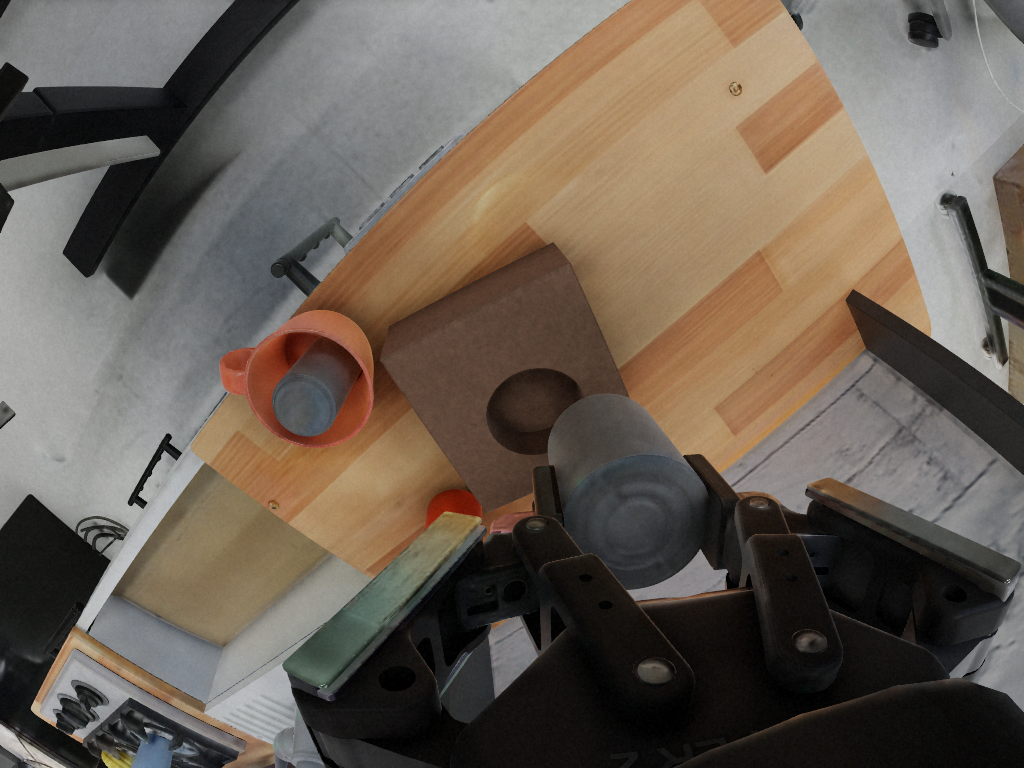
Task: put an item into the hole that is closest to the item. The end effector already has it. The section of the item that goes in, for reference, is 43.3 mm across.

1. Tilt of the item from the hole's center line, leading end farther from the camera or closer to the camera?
Farther
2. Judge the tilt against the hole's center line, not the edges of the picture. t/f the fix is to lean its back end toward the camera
false
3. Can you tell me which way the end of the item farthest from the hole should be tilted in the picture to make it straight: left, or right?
Right
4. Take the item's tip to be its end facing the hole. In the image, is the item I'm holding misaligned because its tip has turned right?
Yes
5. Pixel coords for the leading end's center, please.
(603, 447)
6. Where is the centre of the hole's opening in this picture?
(536, 413)
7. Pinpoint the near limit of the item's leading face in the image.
(586, 396)
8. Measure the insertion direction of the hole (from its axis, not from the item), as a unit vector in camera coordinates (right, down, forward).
[-0.11, -0.46, 0.88]
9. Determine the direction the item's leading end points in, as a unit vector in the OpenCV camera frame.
[0.01, -0.25, 0.97]
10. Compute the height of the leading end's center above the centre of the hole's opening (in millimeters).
38.4
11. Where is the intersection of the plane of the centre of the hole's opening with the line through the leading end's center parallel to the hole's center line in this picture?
(581, 398)
